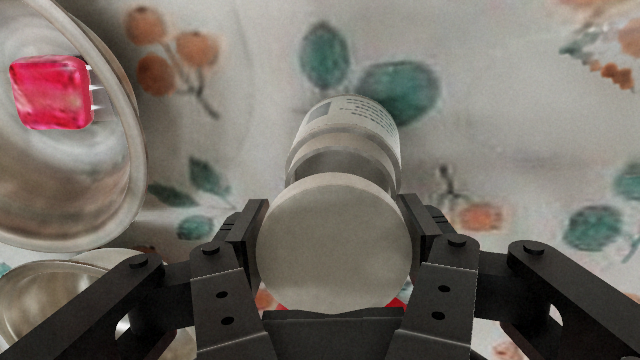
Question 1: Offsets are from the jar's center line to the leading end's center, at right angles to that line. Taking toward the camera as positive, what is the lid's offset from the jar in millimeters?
-6.6 mm
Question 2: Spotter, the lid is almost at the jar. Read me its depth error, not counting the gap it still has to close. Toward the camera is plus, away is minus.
-6.6 mm
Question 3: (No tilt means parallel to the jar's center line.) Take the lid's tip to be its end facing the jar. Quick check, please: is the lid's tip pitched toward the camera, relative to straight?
No
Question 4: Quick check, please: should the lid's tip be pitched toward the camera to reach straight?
Yes
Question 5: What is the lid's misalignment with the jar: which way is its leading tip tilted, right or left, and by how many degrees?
Left, 4 degrees
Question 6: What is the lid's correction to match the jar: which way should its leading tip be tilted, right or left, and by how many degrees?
Right, 4 degrees
